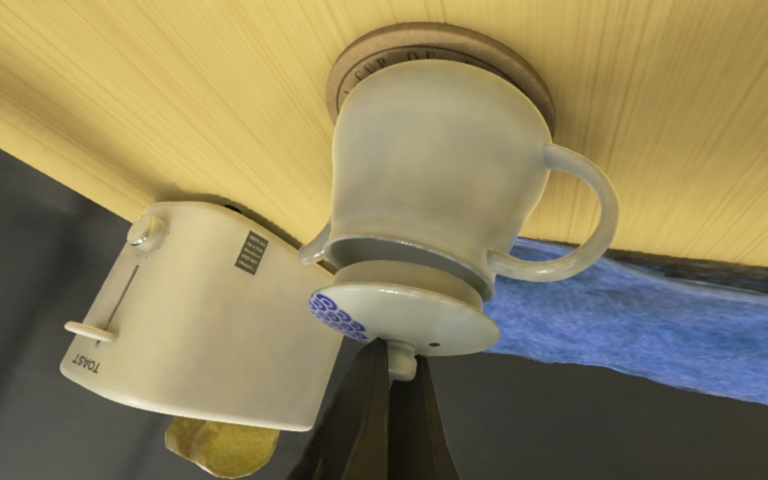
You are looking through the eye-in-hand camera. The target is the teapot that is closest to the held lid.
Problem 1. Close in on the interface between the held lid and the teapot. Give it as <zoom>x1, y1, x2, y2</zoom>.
<zoom>240, 130, 590, 480</zoom>
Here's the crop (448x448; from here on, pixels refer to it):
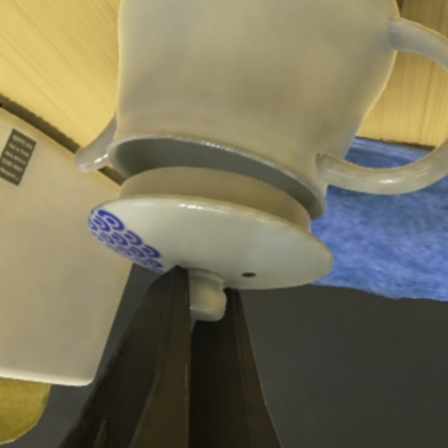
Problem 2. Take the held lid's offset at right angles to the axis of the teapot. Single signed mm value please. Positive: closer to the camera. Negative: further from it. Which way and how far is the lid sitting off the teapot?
2.2
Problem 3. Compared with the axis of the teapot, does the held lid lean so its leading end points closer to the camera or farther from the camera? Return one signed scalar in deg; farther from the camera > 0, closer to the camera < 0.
7
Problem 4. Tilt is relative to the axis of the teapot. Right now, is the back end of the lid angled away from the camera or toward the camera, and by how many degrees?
Toward the camera, 7 degrees
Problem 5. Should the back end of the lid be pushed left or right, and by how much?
Left, 5°
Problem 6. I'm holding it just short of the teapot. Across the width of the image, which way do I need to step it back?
To the left.
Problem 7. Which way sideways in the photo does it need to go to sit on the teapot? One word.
left
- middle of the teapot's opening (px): (212, 187)
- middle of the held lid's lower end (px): (213, 209)
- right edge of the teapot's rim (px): (315, 215)
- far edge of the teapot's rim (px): (206, 212)
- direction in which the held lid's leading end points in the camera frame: [0.18, -0.86, 0.48]
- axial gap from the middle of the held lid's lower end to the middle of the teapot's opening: 6.6 mm
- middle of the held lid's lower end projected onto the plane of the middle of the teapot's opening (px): (219, 186)
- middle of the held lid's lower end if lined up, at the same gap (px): (206, 209)
